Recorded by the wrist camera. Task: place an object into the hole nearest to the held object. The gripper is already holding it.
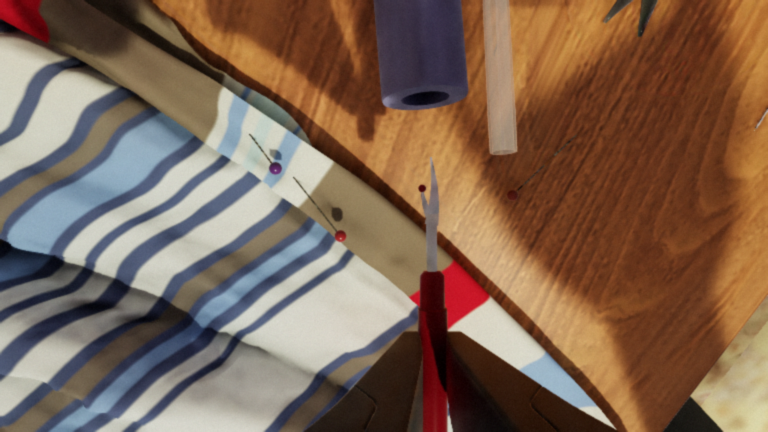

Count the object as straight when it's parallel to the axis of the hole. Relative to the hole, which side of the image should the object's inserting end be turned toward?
Left

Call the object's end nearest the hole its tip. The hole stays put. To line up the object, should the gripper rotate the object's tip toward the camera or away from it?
Rotate the tip 2° away from the camera.
